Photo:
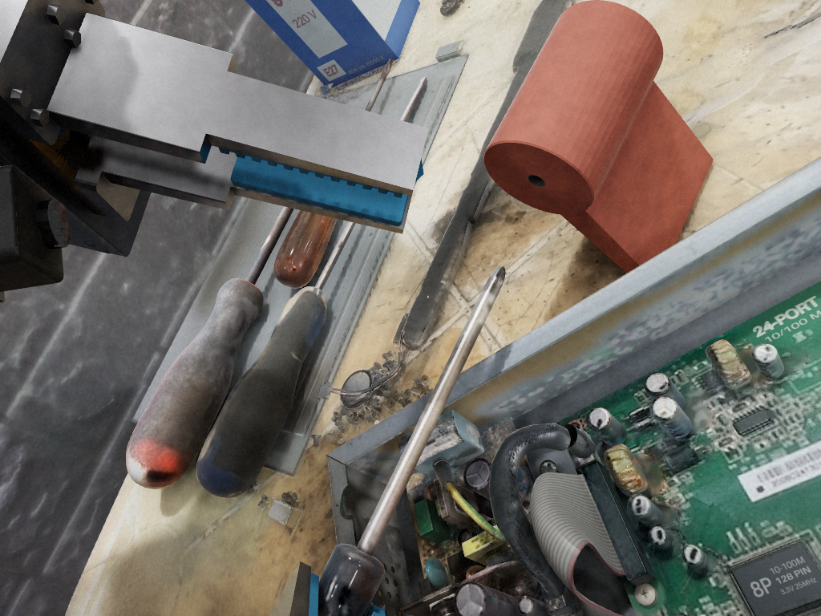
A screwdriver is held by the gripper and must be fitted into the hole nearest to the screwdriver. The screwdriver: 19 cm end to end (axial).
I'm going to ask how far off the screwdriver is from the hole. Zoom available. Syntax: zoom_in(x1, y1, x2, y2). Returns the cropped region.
zoom_in(380, 110, 640, 370)
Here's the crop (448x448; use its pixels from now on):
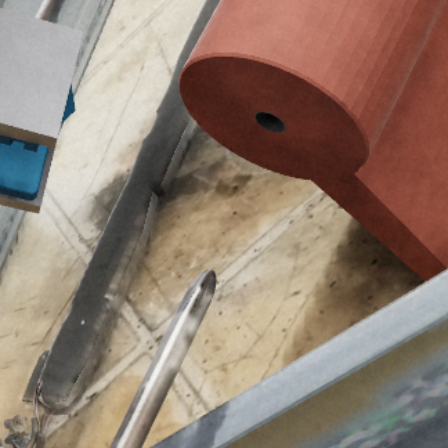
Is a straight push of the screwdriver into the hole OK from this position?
Not yet. Tilt the screwdriver's rear end 3 degrees away from the viewer, pivoting on its leading end. Move the screwdriver 3 mm to the left. Then push it straight in.
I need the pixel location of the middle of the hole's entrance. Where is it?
(270,122)
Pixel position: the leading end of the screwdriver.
(211,269)
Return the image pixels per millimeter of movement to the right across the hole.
5.1
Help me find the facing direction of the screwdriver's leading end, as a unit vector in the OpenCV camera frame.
[0.45, -0.85, 0.27]
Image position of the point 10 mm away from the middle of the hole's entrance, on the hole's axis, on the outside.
(248,163)
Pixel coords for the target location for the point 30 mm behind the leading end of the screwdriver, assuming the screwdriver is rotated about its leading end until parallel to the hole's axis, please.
(140,406)
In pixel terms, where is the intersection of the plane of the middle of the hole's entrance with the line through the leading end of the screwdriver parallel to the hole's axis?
(284,129)
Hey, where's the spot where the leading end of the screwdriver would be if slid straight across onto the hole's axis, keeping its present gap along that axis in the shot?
(196,262)
